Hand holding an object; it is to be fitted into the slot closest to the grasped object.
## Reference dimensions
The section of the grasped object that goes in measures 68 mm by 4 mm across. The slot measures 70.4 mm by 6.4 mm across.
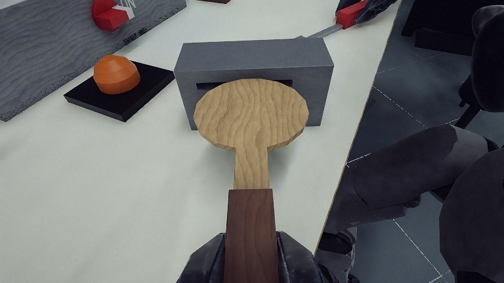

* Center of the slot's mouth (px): (244, 84)
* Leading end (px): (250, 81)
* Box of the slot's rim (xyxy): [195, 79, 292, 90]
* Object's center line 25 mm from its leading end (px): (250, 101)
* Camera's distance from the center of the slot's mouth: 19.1 cm
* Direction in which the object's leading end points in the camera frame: [-0.01, -0.70, 0.71]
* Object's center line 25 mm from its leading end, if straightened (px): (251, 103)
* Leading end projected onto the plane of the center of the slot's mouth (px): (250, 78)
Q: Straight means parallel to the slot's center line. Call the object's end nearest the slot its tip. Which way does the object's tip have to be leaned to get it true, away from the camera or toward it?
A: Toward
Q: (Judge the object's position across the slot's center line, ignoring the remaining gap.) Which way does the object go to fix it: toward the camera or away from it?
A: Away from the camera, 6.0 mm.
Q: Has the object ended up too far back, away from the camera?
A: No
